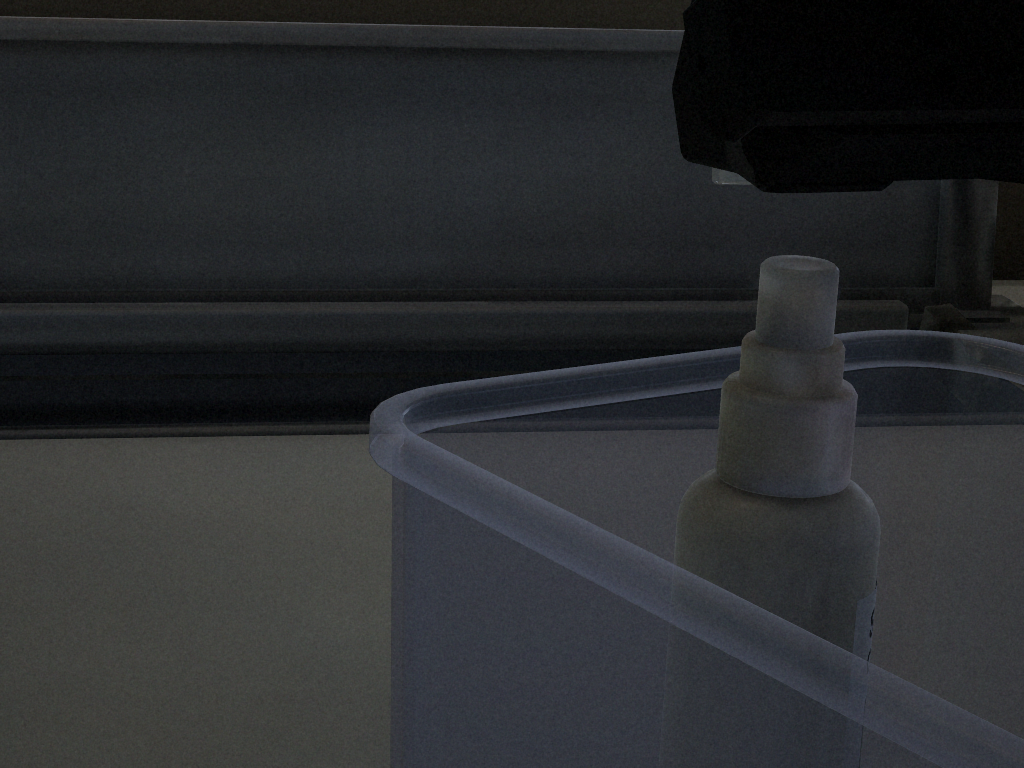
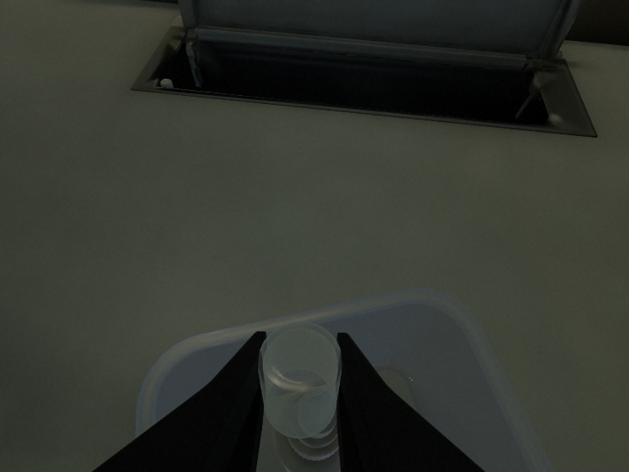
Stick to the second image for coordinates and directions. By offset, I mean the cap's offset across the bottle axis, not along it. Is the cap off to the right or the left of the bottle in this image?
The left
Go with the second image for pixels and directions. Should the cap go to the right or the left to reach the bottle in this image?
The right
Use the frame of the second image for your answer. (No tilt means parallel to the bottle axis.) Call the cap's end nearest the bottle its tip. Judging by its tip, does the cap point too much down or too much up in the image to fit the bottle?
down
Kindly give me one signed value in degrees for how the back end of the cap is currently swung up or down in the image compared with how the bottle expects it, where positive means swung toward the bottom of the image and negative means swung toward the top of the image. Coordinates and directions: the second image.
-11°
